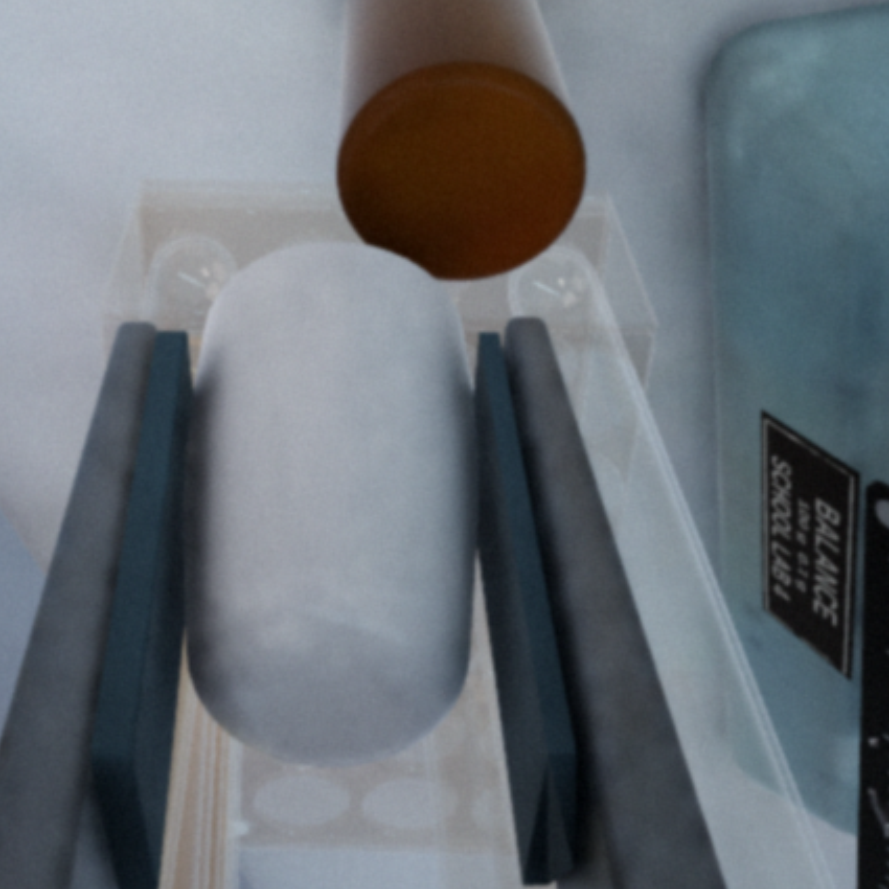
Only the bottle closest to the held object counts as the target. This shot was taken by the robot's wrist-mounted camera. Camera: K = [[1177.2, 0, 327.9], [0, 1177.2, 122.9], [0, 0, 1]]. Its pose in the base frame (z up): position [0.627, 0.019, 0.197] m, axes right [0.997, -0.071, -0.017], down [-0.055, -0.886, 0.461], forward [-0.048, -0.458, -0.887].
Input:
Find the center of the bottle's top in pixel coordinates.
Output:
(464, 186)

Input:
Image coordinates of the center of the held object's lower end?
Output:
(334, 342)

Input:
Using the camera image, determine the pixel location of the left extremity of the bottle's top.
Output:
(344, 194)

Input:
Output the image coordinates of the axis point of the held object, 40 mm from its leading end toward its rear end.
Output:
(327, 665)

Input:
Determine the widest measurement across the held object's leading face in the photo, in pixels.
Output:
259 px

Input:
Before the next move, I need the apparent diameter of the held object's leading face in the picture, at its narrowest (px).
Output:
194 px

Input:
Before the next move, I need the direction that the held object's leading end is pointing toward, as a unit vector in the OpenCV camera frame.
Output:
[0.02, -0.53, 0.85]

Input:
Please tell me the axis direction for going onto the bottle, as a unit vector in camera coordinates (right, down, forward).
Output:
[0.02, -0.46, 0.89]

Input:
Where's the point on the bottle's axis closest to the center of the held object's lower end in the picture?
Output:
(479, 278)

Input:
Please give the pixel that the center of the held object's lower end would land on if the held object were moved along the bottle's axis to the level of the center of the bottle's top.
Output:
(336, 246)

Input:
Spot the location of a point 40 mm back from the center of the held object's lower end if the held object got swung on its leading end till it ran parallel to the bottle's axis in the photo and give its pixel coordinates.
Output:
(327, 642)

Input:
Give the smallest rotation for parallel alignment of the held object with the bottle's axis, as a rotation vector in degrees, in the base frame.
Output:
[-4, 0, 0]

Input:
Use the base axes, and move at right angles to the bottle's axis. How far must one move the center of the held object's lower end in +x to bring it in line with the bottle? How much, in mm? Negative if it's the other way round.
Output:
16.6

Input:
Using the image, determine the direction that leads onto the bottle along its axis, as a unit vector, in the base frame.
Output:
[0.00, 0.00, -1.00]

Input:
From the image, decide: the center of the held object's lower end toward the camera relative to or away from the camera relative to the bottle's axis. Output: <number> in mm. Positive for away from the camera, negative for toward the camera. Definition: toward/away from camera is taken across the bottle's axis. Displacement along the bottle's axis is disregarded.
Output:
7.7

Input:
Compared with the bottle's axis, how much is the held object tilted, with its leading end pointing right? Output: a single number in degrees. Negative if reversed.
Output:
0.4

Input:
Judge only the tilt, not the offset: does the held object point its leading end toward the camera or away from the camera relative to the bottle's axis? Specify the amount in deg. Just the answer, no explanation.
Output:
toward, 4.3 degrees

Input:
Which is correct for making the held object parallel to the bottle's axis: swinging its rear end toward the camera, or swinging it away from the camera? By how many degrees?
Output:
toward, 4.3 degrees
